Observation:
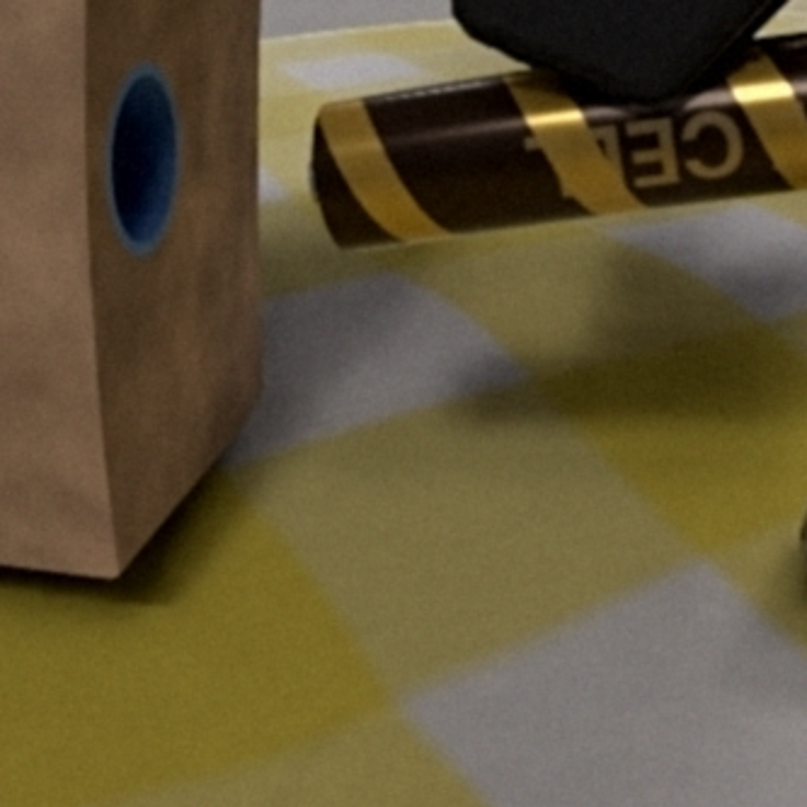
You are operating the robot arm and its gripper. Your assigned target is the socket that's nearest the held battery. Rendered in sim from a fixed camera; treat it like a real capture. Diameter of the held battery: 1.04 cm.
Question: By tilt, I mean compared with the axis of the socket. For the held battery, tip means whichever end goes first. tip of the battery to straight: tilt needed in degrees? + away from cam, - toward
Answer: -6°
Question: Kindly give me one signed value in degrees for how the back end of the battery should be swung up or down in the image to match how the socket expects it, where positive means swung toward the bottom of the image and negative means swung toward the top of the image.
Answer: +11°
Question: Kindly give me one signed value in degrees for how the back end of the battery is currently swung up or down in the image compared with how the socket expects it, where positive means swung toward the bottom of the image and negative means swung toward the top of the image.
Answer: -11°
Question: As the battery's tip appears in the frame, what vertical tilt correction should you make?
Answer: Tip tilted up
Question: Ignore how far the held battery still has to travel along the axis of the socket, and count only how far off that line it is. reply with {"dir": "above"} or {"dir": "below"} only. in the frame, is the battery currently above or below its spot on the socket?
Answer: {"dir": "below"}
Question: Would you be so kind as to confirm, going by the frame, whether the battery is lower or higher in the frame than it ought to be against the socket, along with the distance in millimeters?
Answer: Lower, 1.2 mm
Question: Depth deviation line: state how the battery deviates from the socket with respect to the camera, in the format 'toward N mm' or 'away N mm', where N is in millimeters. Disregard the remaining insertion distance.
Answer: away 1.0 mm
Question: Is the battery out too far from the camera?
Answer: Yes
